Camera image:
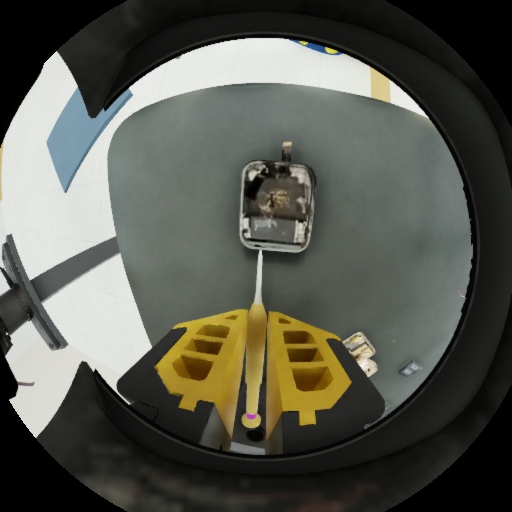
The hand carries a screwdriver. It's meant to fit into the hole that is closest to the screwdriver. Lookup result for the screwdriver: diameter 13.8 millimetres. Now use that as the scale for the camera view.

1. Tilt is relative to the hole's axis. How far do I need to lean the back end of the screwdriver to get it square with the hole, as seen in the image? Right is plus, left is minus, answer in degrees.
7°
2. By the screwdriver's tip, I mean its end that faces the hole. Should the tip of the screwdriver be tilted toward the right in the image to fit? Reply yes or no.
no
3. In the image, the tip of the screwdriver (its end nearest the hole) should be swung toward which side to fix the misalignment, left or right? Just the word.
left
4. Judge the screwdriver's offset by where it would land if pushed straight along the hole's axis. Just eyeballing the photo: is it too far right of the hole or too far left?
It's too far left.
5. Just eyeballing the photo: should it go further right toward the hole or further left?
It should go further right.
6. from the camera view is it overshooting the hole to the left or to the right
to the left
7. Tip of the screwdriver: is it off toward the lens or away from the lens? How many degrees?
Toward the lens, 9°
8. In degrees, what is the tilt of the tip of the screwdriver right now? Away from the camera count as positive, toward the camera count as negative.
-9°
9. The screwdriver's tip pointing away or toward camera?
toward
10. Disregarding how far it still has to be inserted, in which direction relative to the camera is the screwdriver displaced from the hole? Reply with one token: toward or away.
away
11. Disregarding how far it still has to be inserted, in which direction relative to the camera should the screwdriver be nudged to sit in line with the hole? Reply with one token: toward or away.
toward
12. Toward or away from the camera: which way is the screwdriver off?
Away from the camera
